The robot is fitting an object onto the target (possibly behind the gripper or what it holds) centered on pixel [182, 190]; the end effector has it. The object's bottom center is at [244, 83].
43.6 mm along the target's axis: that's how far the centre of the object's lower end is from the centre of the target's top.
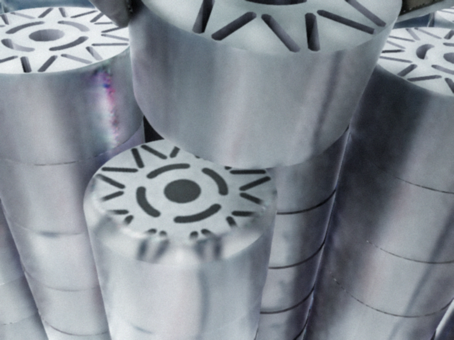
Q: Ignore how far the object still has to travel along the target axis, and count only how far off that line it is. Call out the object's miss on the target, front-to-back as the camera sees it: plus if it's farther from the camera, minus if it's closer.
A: +6.3 mm

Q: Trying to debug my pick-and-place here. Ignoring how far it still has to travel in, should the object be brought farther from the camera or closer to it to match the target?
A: Closer

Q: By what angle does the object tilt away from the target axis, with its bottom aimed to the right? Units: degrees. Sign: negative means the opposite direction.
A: -3.3

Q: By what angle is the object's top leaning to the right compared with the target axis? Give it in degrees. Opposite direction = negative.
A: 3.3

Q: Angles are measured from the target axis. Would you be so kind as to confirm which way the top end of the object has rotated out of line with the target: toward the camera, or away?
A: Toward

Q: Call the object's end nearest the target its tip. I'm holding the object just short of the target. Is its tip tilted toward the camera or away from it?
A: Away from the camera.

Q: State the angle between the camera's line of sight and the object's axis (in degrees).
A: 49.9°

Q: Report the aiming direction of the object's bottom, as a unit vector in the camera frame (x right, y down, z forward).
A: [-0.10, 0.61, 0.78]

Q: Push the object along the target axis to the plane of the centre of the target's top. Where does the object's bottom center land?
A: [237, 181]

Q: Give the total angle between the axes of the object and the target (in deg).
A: 14.4°
